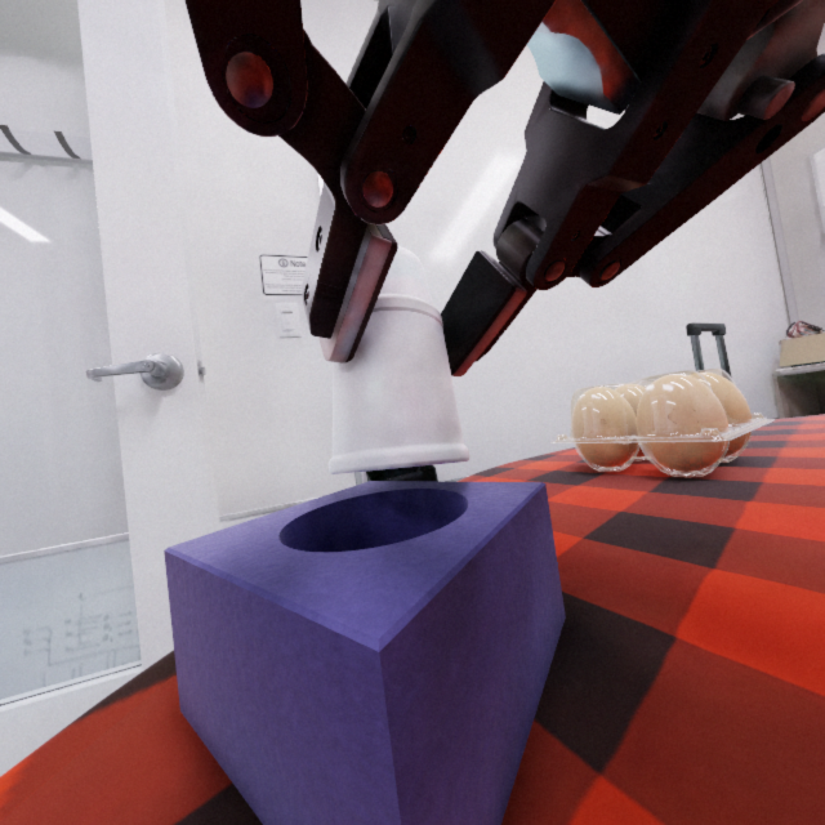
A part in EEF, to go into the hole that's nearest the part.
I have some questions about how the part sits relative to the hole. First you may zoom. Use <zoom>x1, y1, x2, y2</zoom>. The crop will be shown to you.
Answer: <zoom>230, 100, 700, 570</zoom>
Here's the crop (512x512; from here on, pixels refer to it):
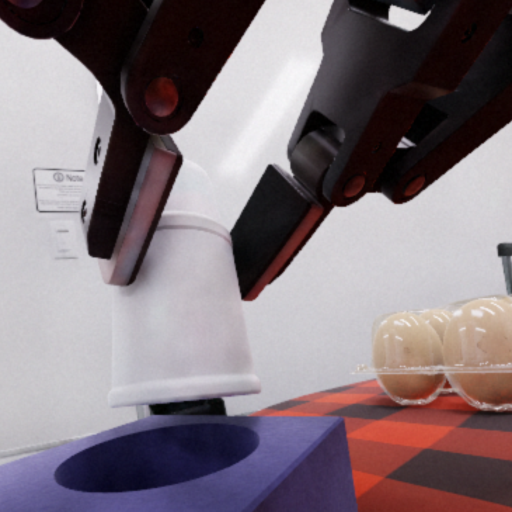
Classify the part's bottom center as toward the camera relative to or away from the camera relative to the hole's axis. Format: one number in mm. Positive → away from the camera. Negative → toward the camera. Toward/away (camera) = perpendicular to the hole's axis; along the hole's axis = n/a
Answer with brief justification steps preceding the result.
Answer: Bottom at (186, 400), hole at (161, 448)
Gap along the axis ≈ 7.5 mm
Pushed straight in, it lands at (189, 426)
Its miss has a component of 16.5 px away from the camera
Scale that way ≈ 0.94 px/mm
Offset = 16.5 / 0.94 = 17.6 mm
=> 17.6
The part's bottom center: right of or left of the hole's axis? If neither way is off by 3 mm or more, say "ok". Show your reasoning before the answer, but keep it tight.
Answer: Bottom at (186, 400), hole at (161, 448)
Gap along the axis ≈ 7.5 mm
Pushed straight in, it lands at (189, 426)
Its miss has a component of 30.9 px right
Scale that way ≈ 3.89 px/mm
Offset = 30.9 / 3.89 = 7.9 mm
=> right
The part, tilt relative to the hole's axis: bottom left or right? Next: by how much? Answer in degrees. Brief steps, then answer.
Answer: Bottom at (186, 400)
50 mm back along its center line: (172, 239)
If it were straight, that would be at (163, 229)
The difference has a component of 8.4 px right
At about 3.3 px/mm, that's 8.4 / 3.3 = 2.5 mm
Its tail end leans asin(2.5 / 50) = 3° that way, so its bottom points left
=> left, 3°
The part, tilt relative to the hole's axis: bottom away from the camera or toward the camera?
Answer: toward
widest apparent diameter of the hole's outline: 209 px
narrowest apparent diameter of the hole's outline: 58 px
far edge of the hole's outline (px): (162, 427)
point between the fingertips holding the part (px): (172, 279)
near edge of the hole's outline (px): (158, 487)
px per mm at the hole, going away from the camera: 1.2
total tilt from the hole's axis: 8°
